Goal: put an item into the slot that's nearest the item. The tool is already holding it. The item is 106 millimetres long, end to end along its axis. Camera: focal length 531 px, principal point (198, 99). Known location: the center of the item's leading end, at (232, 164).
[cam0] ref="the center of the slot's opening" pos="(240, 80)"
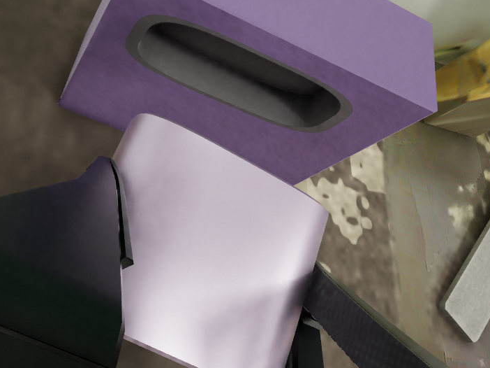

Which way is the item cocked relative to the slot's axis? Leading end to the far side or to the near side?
near side
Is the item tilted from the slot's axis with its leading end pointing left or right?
right
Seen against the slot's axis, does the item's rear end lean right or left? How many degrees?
left, 11°
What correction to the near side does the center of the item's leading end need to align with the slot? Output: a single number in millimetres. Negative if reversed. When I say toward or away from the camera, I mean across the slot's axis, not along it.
2.1
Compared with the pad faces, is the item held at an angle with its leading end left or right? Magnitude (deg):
right, 1°
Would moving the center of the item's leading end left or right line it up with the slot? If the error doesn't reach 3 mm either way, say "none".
none
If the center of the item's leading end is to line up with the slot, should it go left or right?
left
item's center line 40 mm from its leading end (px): (168, 330)
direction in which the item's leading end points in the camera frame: [0.37, -0.83, 0.42]
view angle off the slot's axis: 55°
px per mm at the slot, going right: 3.8
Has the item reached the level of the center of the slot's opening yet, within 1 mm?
no
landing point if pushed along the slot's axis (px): (245, 85)
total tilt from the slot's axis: 12°
